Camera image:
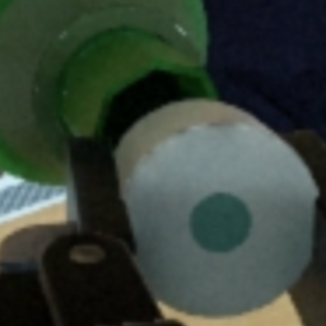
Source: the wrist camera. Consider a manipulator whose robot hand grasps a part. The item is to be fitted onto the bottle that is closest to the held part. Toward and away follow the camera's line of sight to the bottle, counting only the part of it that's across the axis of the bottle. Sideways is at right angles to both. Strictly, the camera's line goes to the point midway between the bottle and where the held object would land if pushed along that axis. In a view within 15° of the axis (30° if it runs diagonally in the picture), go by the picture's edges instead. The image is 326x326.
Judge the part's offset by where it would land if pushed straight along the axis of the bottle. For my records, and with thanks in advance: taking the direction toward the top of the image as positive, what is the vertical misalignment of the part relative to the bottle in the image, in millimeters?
-3 mm
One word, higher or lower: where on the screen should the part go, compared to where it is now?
higher
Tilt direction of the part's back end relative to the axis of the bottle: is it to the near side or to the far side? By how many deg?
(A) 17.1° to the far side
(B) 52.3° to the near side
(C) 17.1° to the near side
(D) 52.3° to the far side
C
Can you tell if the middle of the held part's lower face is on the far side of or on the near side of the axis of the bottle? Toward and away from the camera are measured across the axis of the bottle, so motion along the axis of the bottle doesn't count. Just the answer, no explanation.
Far side
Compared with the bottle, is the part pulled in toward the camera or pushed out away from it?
Pushed out
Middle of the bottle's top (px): (159, 129)
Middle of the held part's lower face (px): (194, 187)
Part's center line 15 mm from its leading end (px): (212, 212)
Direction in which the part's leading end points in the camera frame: [-0.02, -0.18, 0.98]
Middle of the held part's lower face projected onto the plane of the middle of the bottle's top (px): (177, 171)
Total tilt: 17.3°
